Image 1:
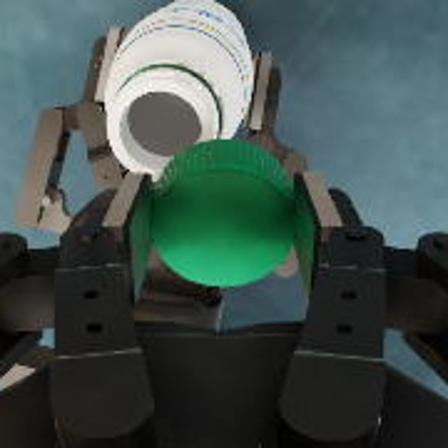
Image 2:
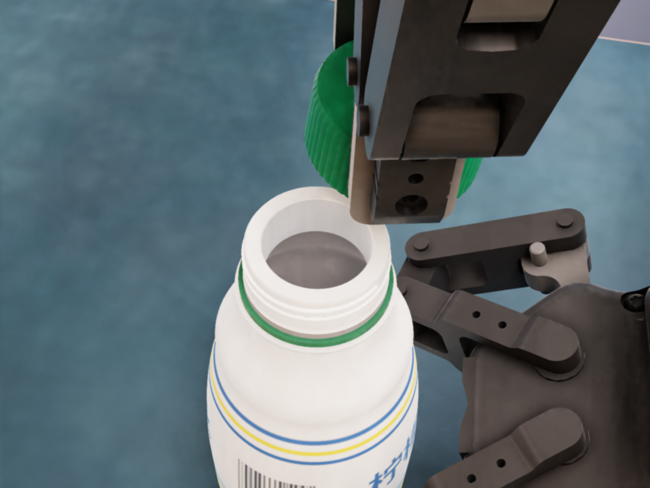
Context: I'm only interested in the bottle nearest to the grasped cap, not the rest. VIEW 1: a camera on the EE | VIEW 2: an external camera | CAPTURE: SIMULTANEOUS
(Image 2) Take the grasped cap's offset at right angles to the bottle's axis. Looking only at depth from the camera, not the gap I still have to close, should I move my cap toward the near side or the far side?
Toward the near side.
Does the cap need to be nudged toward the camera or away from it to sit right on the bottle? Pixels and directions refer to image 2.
Toward it
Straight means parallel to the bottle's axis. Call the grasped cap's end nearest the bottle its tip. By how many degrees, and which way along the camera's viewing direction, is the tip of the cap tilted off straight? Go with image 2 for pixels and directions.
2° toward the camera
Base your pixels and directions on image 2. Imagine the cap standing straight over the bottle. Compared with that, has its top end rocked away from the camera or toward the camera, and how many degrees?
Away from the camera, 2 degrees.
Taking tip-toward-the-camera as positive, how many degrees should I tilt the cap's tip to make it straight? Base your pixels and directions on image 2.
-2 degrees
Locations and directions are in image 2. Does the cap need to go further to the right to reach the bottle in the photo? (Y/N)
N
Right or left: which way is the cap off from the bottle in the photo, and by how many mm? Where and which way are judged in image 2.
Right, 15.7 mm
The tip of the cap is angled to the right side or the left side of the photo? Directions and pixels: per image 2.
It is angled to the left side.
